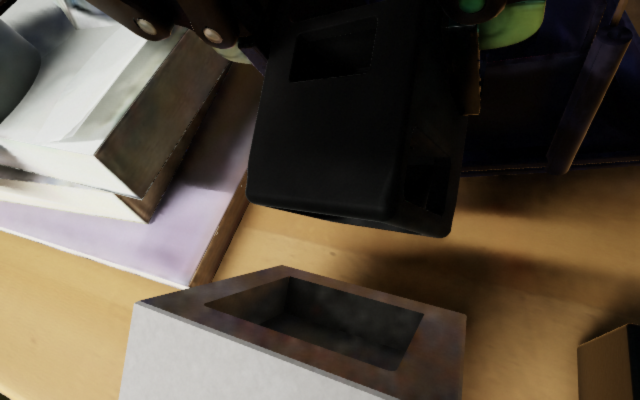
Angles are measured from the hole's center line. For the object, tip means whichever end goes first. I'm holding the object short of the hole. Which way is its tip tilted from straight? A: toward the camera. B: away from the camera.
A
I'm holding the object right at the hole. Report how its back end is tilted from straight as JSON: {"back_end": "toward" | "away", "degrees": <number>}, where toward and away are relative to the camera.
{"back_end": "away", "degrees": 6}
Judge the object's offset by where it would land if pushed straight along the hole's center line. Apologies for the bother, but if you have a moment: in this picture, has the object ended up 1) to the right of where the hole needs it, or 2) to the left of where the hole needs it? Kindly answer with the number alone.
1
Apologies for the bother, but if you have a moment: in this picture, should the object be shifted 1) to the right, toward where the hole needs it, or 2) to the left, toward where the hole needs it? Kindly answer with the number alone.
2
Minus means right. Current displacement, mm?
-2.2 mm
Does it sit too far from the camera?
Yes.
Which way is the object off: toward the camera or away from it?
Away from the camera, 6.7 mm.
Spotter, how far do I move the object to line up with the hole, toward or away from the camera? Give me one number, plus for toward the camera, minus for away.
+6.7 mm
